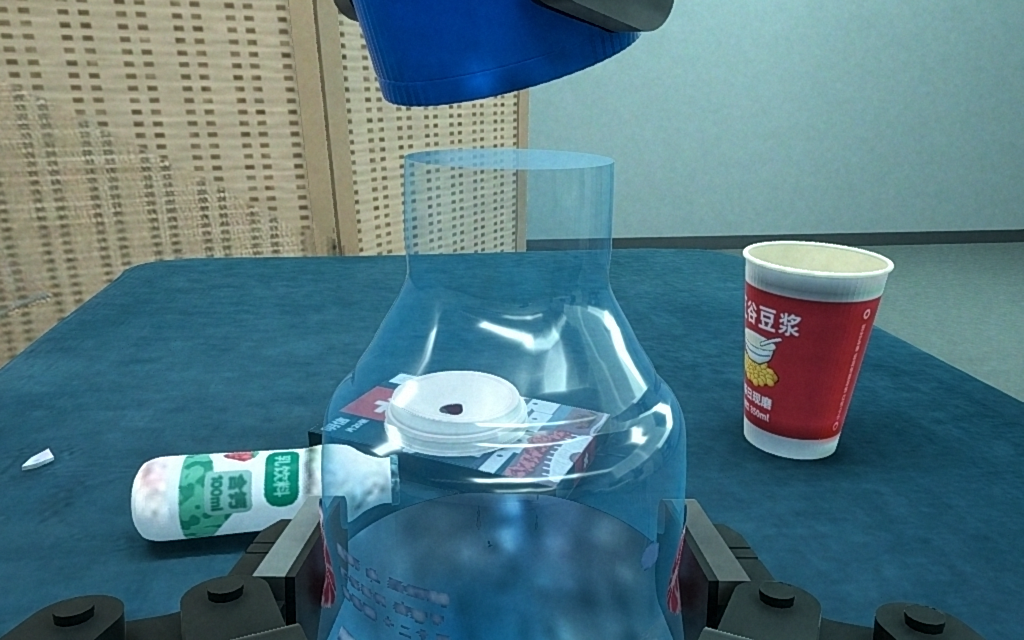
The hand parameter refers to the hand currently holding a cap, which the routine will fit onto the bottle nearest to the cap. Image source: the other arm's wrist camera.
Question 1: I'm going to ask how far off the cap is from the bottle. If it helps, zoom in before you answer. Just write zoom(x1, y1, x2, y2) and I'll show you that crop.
zoom(290, 0, 750, 460)
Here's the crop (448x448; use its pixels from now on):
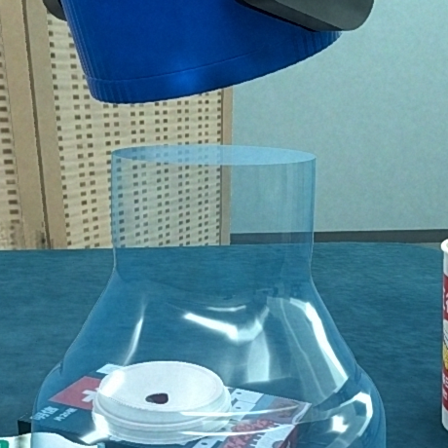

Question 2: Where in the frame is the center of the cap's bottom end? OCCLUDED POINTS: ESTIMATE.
[214, 59]

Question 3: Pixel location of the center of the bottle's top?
[213, 152]

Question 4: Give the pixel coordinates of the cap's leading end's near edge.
[222, 89]

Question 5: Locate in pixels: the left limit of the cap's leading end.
[92, 90]

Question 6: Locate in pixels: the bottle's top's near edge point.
[213, 165]

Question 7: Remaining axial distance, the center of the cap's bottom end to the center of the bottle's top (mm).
14.5 mm

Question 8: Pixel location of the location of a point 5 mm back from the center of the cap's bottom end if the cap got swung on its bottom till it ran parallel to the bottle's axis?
[214, 25]

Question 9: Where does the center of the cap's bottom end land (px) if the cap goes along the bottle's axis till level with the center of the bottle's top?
[213, 152]

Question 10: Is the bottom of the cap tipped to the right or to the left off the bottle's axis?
right

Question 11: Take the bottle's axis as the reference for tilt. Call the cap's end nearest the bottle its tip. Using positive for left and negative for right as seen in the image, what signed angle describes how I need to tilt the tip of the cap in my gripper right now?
14°

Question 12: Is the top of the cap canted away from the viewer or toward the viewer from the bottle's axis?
toward

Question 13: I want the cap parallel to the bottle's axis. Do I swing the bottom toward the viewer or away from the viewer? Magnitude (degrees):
toward, 12°
